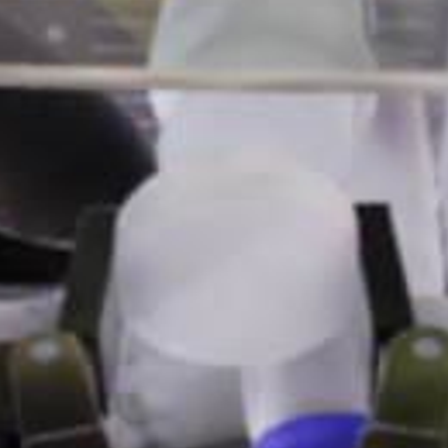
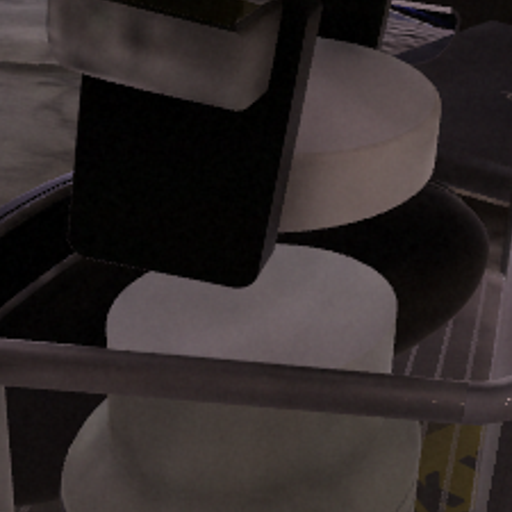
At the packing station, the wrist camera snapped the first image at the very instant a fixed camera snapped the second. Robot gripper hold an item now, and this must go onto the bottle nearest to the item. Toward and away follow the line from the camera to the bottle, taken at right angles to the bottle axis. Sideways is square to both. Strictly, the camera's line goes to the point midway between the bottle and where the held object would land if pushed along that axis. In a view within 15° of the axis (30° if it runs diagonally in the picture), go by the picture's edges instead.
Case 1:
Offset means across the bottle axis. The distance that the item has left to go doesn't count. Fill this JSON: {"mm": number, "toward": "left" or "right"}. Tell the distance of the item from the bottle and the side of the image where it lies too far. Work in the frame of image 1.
{"mm": 1.9, "toward": "left"}
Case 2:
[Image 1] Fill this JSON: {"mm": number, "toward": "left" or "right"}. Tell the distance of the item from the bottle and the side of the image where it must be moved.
{"mm": 1.9, "toward": "right"}
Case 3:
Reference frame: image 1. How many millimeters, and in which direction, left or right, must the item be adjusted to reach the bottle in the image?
1.9 mm, right
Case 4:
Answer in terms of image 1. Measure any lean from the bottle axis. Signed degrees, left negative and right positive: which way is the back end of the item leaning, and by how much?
+5°
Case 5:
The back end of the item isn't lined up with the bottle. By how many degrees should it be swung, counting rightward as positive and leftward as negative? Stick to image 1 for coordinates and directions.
-5°
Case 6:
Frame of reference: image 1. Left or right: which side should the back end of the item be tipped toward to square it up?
Left
